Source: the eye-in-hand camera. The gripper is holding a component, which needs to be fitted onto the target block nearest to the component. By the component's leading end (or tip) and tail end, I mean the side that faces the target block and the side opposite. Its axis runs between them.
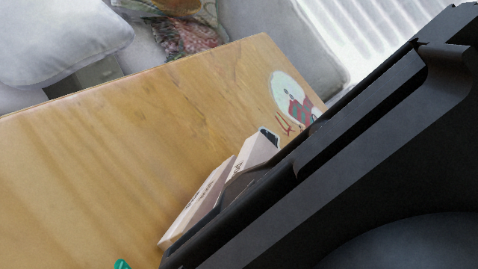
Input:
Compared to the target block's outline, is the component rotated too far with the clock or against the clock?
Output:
against

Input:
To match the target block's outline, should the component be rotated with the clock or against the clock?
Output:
with

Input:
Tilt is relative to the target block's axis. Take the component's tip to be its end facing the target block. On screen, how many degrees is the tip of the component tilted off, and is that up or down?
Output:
4°, up

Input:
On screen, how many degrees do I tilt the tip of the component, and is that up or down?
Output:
4°, down
